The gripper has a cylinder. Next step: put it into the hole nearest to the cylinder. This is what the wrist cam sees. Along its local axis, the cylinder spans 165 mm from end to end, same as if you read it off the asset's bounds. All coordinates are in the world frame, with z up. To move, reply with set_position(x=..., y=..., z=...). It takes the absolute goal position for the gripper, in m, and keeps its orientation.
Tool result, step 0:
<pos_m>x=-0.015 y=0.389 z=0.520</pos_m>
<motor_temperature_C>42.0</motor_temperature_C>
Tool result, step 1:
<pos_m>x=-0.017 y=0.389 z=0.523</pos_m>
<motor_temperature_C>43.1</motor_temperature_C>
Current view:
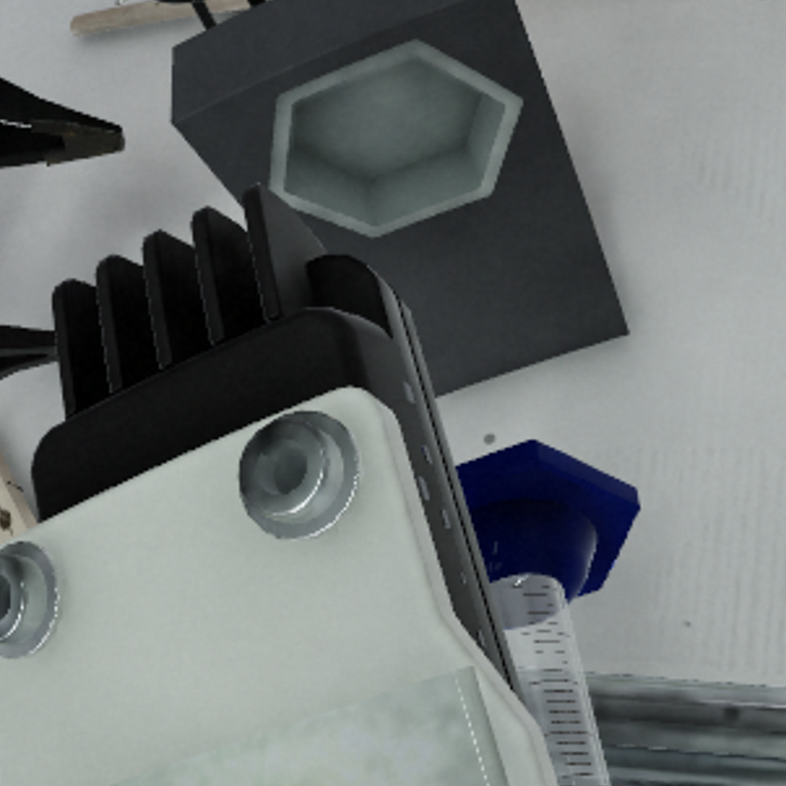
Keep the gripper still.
set_position(x=-0.017, y=0.389, z=0.523)
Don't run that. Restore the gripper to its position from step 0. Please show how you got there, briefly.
Now at x=-0.017 y=0.389 z=0.523
Move by x=0.002 y=0.000 z=-0.003
x: -0.017 + 0.002 = -0.015
y: 0.389 + 0.000 = 0.389
z: 0.523 - 0.003 = 0.520
=> set_position(x=-0.015, y=0.389, z=0.520)
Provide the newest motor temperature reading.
43.1 C
